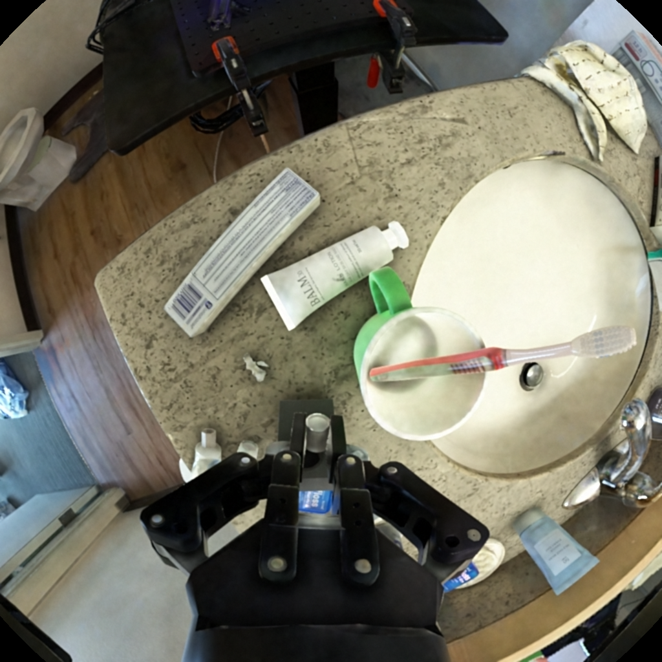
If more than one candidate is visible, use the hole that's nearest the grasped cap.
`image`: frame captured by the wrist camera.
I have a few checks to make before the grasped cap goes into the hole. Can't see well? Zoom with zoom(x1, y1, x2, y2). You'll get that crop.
zoom(270, 390, 370, 490)
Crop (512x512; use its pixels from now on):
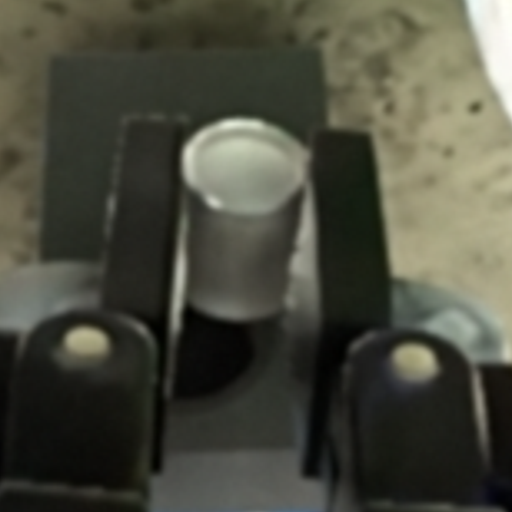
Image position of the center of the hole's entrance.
(179, 331)
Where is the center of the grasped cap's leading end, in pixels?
(237, 265)
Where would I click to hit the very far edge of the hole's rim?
(177, 264)
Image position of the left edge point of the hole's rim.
(99, 333)
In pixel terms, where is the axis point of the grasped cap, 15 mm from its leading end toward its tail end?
(245, 181)
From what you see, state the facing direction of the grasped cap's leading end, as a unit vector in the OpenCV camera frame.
[-0.09, 0.87, 0.49]
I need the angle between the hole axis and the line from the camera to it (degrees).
28°
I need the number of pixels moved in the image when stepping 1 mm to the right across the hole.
7.9
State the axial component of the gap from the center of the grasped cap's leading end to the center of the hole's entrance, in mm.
18.6 mm
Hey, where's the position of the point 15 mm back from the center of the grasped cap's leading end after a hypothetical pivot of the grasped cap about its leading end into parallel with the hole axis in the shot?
(237, 197)
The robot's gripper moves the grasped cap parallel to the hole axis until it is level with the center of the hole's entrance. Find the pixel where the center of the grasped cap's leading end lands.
(238, 338)
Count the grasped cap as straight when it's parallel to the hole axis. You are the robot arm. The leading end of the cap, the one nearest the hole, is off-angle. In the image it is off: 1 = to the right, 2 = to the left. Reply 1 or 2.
2
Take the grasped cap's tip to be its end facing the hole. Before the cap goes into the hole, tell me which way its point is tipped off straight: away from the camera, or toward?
Toward
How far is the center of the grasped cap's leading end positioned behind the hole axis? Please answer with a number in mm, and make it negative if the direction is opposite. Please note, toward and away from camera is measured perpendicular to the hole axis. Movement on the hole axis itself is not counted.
-1.4
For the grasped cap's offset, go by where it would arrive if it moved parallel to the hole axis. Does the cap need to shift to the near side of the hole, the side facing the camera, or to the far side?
far
